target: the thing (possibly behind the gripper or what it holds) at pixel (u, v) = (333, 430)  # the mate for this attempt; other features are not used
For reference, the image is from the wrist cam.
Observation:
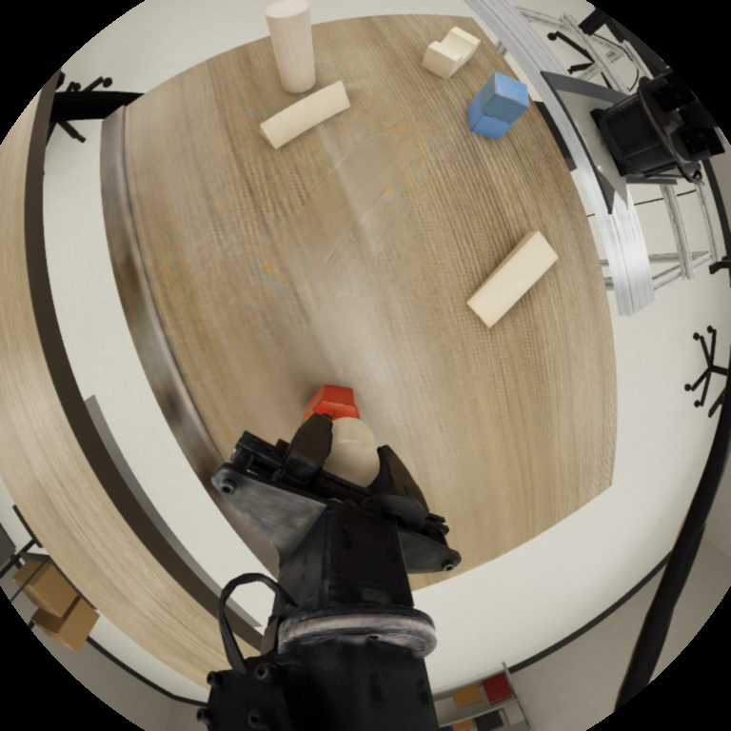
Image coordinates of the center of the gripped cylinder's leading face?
(347, 440)
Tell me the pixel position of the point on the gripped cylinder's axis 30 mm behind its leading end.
(349, 467)
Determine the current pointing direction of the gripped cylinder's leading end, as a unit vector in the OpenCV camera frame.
[-0.09, -0.20, 0.98]
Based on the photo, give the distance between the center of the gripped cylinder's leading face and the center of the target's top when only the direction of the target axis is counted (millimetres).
21.9 mm
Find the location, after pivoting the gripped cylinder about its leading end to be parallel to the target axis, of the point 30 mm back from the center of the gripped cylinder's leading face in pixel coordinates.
(349, 467)
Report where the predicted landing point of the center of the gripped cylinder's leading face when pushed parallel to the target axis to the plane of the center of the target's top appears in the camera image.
(346, 425)
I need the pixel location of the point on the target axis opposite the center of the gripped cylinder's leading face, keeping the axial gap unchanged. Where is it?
(332, 445)
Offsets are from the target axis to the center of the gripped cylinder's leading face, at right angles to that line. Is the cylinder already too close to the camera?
Yes
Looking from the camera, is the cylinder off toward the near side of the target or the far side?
Near side
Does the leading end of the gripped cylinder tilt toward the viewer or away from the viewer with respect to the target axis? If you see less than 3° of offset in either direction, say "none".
none
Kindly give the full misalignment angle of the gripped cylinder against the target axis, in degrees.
0°
